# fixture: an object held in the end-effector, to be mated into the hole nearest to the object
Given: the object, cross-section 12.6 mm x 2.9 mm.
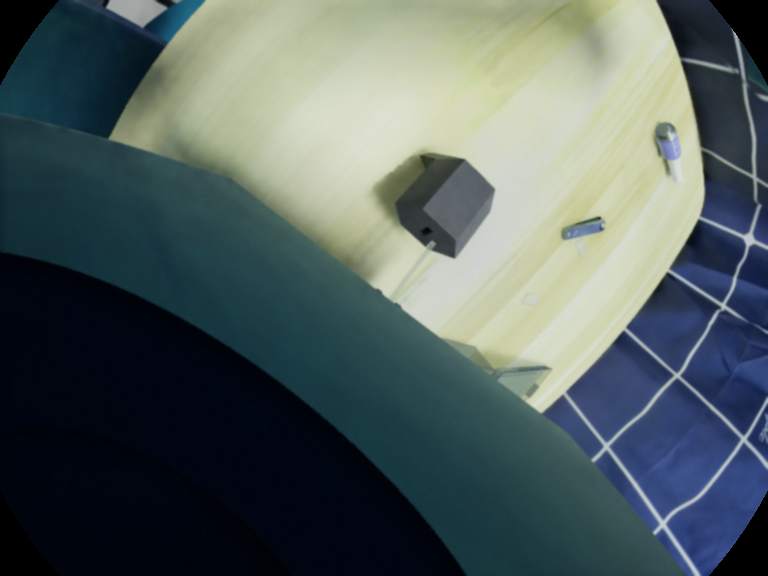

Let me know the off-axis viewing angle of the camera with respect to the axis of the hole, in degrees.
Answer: 69 degrees

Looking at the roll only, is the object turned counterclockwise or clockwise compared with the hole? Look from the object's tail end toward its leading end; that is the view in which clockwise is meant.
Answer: Counterclockwise

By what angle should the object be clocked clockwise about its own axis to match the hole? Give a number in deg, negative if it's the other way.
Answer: 11

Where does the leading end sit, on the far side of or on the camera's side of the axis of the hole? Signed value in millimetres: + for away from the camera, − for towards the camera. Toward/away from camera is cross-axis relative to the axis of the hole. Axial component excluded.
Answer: 0.0

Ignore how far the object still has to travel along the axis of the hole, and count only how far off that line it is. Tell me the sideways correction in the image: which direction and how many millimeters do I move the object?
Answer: Left, 6.9 mm

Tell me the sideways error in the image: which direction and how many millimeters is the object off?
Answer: Right, 6.9 mm

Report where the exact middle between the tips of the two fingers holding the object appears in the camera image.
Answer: (375, 314)

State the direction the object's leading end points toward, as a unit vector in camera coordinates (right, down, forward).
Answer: [0.61, -0.79, 0.00]

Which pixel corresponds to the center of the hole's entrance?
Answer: (425, 231)

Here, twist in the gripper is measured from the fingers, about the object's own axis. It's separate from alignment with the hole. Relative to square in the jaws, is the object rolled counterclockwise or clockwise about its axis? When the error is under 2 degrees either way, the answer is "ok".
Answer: Counterclockwise

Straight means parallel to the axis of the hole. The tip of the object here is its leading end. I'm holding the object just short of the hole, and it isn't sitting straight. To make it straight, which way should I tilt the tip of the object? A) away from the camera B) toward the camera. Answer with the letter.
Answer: A

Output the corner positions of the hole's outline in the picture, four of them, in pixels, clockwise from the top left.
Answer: (418, 231), (427, 226), (433, 231), (424, 236)

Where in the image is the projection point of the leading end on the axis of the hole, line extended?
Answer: (422, 235)

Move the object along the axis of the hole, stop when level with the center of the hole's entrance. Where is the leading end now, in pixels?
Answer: (435, 239)
